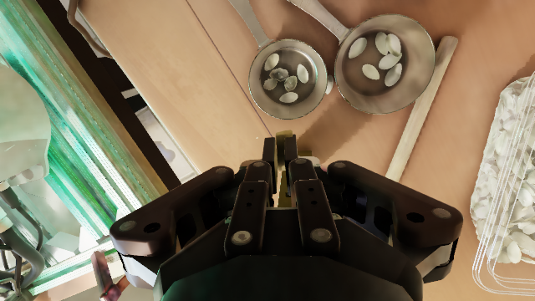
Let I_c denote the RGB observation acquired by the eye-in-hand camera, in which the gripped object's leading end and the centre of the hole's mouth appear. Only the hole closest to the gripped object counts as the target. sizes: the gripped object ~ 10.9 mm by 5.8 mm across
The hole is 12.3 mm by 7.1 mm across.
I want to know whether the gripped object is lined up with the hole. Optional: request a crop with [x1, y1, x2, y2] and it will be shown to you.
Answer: [250, 120, 350, 220]
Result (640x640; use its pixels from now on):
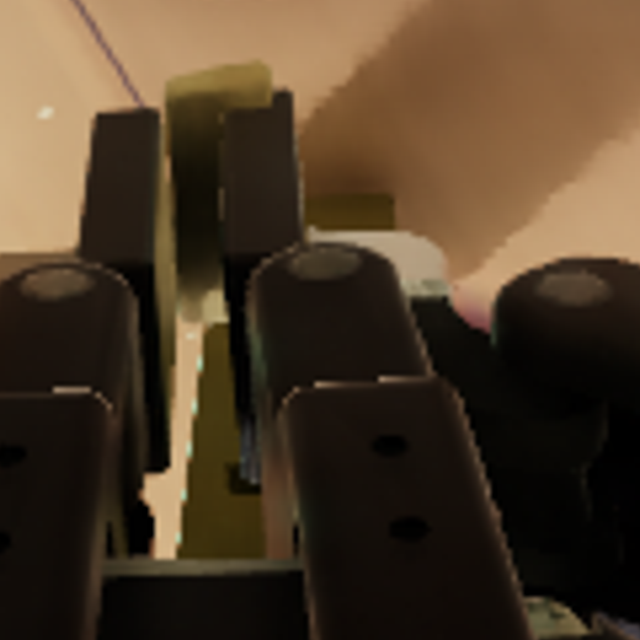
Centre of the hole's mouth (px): [281, 478]
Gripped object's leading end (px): [225, 320]
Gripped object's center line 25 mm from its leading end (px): [216, 91]
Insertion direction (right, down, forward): [0.09, 0.94, 0.34]
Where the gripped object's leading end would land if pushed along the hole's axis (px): [237, 482]
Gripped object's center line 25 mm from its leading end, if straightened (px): [207, 85]
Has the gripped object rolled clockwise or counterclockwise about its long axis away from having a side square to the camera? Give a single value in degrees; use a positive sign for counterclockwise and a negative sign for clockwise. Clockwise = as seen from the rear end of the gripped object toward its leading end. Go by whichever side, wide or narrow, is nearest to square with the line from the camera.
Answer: -1
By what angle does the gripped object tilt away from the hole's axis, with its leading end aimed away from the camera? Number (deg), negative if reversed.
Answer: 5
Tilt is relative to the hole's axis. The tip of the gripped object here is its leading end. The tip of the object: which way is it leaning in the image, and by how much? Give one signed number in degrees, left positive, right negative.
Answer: 2°
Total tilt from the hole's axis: 5 degrees
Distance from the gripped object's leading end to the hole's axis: 4.7 mm
